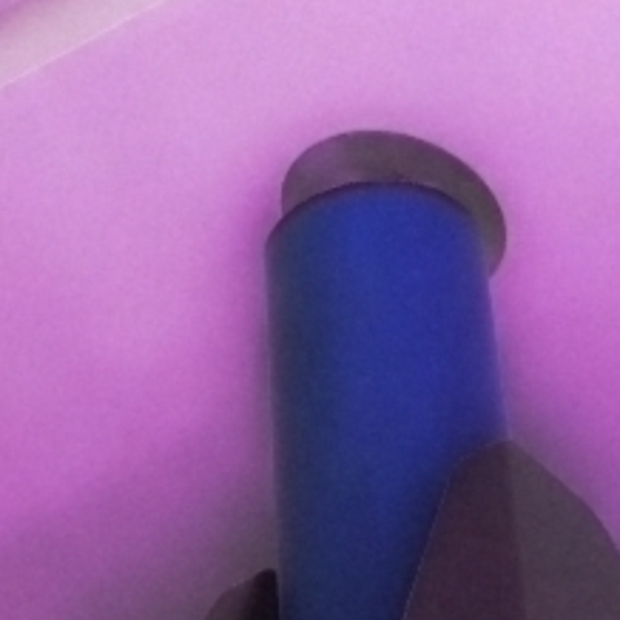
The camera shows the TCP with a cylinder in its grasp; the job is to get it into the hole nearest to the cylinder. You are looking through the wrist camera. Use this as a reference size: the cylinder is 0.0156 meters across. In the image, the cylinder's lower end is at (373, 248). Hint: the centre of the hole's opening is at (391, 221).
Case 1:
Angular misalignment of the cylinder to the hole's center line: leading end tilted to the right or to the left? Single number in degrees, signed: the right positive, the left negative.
-19
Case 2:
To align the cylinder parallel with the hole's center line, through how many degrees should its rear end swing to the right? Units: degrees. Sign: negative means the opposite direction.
-19
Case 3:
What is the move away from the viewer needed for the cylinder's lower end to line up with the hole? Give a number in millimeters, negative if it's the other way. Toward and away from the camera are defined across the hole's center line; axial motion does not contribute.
2.8
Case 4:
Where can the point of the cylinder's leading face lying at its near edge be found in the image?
(399, 174)
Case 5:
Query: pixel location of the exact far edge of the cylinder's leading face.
(348, 318)
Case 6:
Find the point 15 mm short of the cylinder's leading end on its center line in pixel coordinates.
(389, 427)
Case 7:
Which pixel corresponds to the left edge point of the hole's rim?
(282, 183)
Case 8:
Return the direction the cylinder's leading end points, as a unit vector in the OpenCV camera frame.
[-0.10, -0.61, 0.79]
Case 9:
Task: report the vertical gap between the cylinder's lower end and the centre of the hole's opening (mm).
5.9
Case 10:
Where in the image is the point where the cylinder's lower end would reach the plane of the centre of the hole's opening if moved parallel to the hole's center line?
(392, 192)
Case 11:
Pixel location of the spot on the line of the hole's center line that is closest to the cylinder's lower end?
(372, 278)
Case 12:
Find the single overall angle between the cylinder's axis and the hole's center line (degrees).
19
